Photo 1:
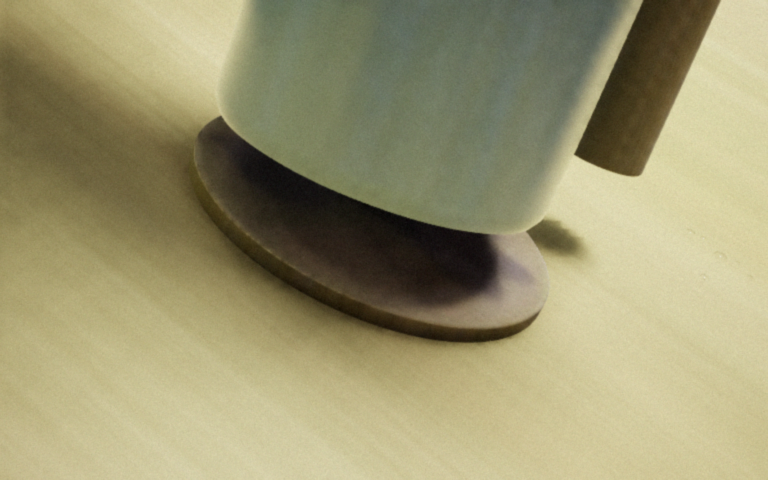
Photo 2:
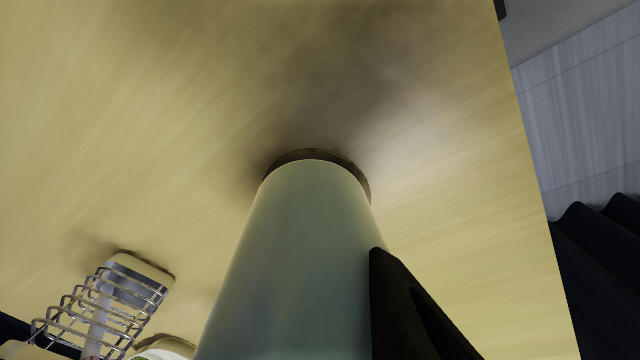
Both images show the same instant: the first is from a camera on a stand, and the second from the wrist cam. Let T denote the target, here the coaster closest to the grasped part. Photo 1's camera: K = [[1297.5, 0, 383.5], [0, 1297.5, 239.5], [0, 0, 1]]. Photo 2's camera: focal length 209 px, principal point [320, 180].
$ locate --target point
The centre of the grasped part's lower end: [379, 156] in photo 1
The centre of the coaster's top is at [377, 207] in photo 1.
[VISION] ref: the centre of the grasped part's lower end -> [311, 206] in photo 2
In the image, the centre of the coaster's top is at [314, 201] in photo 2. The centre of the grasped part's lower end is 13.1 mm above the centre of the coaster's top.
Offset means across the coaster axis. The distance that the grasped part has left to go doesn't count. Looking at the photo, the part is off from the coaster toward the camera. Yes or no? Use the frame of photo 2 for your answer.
Yes
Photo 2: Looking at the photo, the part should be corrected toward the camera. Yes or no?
No
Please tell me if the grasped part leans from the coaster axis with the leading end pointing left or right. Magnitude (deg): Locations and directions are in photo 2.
left, 9 degrees
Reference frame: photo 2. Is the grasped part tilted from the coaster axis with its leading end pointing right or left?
left
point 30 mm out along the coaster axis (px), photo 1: [429, 96]
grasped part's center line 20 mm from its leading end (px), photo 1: [411, 74]
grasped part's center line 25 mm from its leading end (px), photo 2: [311, 231]
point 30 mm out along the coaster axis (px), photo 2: [308, 228]
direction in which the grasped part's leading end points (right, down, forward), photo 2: [-0.04, -0.52, 0.85]
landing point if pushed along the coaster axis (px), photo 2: [313, 196]
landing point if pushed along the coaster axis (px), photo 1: [357, 204]
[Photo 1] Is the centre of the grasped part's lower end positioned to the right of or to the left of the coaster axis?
left
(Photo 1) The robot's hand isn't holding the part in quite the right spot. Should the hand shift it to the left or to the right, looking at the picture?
It should shift it to the right.
